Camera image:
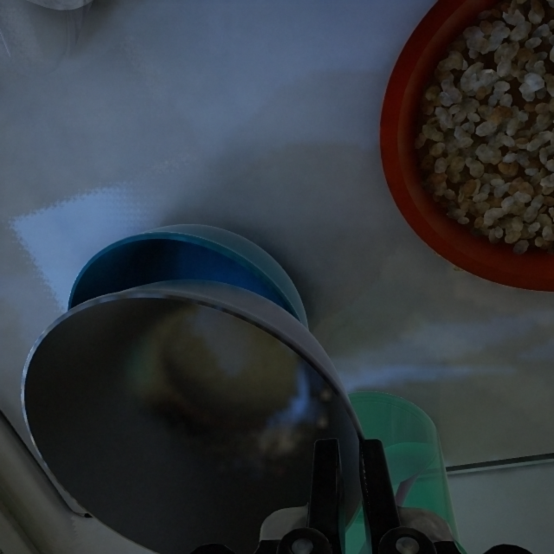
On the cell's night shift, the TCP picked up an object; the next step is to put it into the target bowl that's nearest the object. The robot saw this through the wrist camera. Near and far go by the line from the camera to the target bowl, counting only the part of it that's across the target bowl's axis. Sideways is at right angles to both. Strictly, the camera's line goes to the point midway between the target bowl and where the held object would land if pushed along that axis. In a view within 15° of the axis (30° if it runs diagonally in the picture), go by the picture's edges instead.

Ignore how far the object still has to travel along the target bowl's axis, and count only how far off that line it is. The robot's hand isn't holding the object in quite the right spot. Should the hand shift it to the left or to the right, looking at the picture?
It should shift it to the left.

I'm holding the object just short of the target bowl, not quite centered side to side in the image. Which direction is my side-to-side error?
Rightward.

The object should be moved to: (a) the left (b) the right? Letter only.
a
